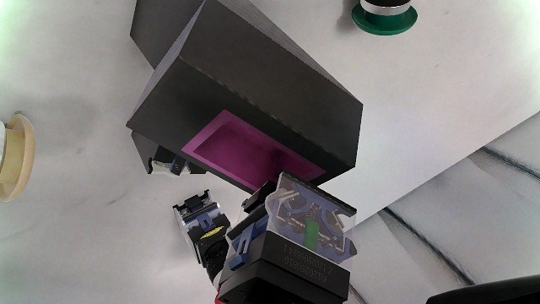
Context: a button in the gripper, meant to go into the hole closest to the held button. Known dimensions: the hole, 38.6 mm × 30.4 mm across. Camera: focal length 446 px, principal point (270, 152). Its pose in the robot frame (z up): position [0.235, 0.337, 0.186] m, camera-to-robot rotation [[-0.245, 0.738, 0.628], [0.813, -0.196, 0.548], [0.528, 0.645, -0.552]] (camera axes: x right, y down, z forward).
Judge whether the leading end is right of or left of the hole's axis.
right

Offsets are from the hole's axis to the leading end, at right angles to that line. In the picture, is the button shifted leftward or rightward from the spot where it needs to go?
It's shifted rightward.

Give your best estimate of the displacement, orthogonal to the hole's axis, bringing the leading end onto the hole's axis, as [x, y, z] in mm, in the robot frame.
[2.5, -15.1, -14.6]

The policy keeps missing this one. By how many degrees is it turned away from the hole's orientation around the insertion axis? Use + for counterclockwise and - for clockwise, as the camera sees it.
4.3°

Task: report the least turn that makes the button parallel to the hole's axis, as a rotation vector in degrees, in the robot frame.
[0, 4, 4]

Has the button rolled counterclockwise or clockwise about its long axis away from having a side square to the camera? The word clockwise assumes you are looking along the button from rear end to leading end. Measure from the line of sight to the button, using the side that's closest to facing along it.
clockwise

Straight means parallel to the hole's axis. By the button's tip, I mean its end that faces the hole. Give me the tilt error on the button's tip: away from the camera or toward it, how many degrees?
Away from the camera, 5.8°

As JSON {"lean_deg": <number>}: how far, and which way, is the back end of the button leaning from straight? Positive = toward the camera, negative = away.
{"lean_deg": 5.8}

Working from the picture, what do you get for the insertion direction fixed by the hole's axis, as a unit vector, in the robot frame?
[-0.28, 0.64, -0.71]

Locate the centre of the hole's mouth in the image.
(251, 160)

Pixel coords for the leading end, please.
(297, 205)

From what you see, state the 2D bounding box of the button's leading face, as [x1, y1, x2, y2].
[241, 166, 358, 238]

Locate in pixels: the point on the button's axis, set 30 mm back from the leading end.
(282, 280)

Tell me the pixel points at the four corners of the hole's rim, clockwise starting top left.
(192, 151), (229, 118), (313, 169), (269, 194)

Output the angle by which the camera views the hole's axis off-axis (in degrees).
56.8 degrees

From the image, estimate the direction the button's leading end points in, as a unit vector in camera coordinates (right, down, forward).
[0.20, -0.73, 0.65]

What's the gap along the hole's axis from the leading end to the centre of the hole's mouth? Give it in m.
0.015 m

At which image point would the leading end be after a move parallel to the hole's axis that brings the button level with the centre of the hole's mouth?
(304, 172)

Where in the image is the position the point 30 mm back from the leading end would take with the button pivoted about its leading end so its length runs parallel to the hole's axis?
(281, 284)
